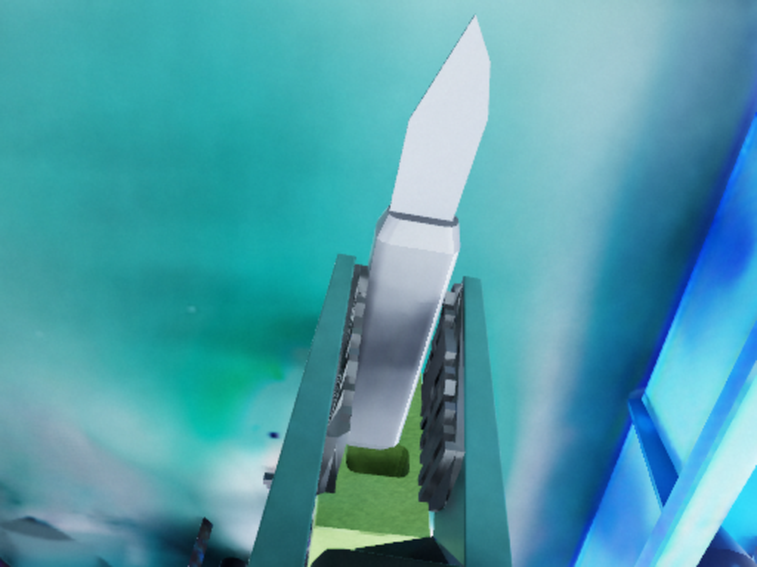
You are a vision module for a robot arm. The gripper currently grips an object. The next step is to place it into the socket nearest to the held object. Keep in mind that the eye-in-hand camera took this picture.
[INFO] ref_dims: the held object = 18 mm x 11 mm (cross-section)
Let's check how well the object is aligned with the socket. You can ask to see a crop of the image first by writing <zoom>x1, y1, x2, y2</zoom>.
<zoom>170, 177, 560, 567</zoom>
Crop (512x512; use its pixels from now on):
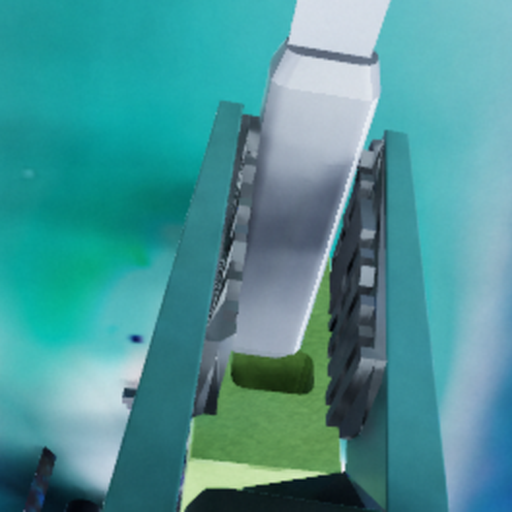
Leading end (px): (256, 339)
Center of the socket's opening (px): (272, 369)
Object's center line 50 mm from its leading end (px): (300, 171)
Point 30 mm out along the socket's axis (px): (293, 280)
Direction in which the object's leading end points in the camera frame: [-0.17, 0.75, 0.63]
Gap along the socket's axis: 21 mm
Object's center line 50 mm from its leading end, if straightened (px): (294, 153)
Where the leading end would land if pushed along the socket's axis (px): (243, 402)

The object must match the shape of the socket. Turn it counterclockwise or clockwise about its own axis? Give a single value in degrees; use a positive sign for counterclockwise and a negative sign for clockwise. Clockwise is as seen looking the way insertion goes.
0.2

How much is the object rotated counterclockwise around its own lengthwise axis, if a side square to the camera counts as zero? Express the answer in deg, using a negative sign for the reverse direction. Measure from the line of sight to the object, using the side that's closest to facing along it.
9.0

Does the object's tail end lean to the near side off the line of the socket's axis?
Yes

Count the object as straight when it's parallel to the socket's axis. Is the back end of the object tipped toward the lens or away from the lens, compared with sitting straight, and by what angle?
Toward the lens, 5.2°

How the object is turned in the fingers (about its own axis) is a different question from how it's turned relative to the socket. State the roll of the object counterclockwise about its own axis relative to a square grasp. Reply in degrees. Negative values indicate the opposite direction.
1.8

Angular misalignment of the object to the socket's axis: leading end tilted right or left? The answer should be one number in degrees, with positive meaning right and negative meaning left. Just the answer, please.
-2.0

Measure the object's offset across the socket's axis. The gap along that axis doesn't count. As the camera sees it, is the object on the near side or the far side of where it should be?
the near side
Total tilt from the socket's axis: 5.6 degrees
